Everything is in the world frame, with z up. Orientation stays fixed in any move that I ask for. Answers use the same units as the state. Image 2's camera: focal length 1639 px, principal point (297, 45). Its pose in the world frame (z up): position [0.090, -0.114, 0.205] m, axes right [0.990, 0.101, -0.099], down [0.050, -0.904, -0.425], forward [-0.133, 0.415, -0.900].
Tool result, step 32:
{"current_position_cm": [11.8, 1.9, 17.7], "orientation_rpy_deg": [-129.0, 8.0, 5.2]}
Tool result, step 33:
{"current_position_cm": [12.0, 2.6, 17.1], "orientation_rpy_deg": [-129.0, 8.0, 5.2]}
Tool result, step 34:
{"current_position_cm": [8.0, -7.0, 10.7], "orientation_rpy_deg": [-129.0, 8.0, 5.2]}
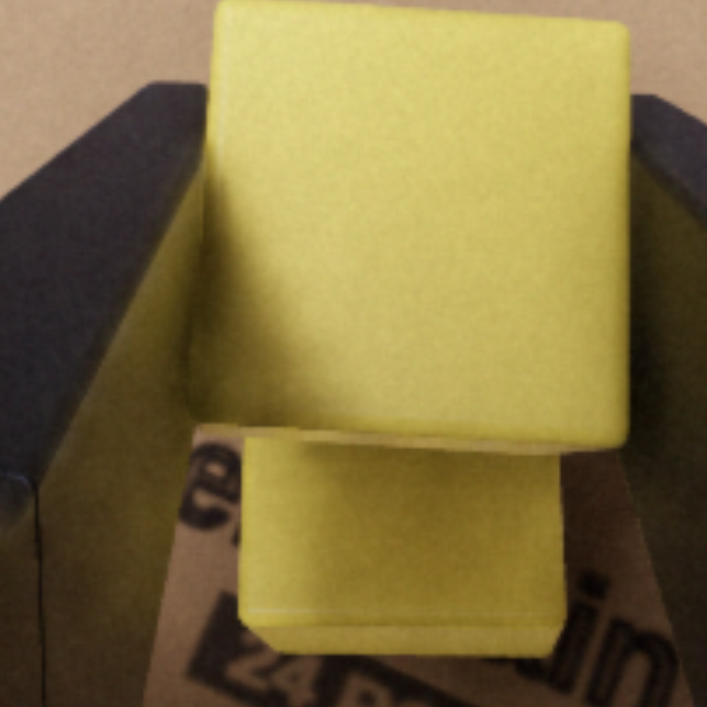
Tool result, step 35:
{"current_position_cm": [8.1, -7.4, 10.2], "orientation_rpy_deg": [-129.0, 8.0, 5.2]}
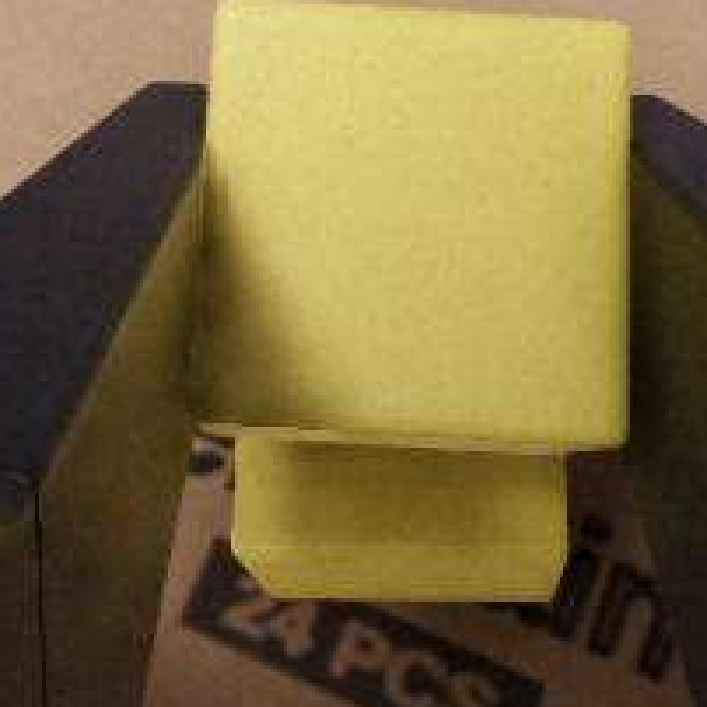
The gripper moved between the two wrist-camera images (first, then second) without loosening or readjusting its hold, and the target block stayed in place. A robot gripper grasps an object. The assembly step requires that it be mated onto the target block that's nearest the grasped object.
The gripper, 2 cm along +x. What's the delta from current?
[2.0, 0.0, 0.0]
